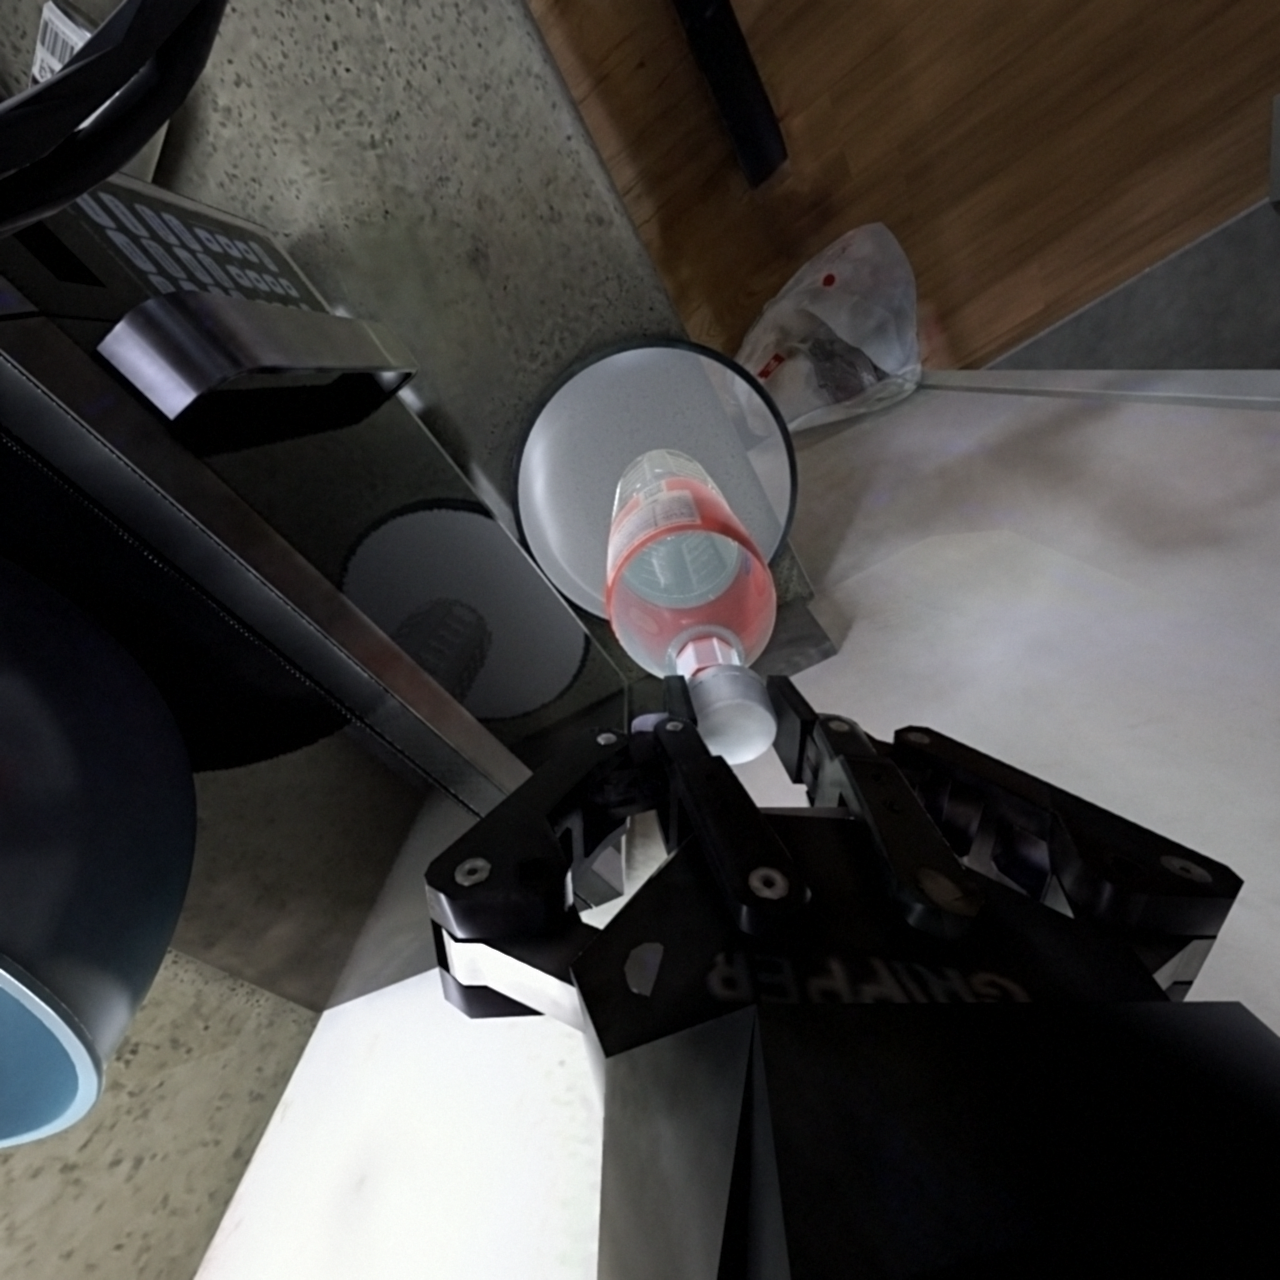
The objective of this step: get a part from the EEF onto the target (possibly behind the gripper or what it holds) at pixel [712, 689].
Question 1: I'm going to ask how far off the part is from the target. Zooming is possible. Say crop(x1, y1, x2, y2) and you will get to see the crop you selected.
crop(650, 630, 810, 790)
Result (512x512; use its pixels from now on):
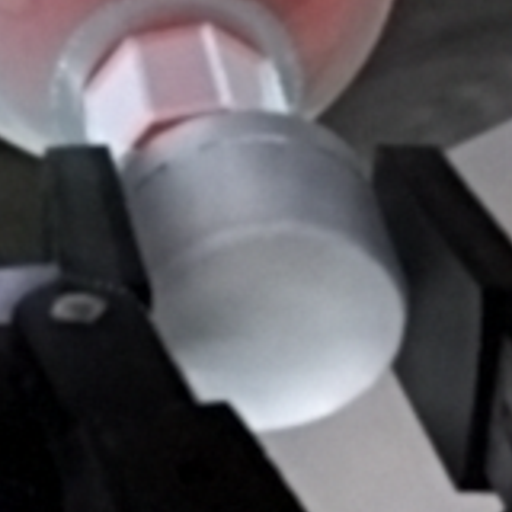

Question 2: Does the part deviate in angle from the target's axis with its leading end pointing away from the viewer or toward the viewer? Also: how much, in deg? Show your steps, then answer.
Leading end at (235, 215)
20 mm back along its center line: (268, 338)
If it were straight, that would be at (266, 332)
The difference has a component of 6.3 px away from the viewer
At about 7.1 px/mm, that's 6.3 / 7.1 = 0.9 mm
Its rear end leans asin(0.9 / 20) = 3° that way, so its leading end points toward the viewer
So: 3° toward

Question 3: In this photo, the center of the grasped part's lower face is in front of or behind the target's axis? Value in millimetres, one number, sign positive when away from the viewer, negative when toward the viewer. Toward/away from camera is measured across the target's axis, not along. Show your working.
Leading end at (235, 215), target at (199, 189)
Gap along the axis ≈ 3.5 mm
Pushed straight on, it lands at (230, 197)
Its miss has a component of 15.0 px away from the viewer
Scale that way ≈ 6.72 px/mm
Offset = 15.0 / 6.72 = 2.2 mm
So: 2.2
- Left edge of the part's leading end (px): (105, 245)
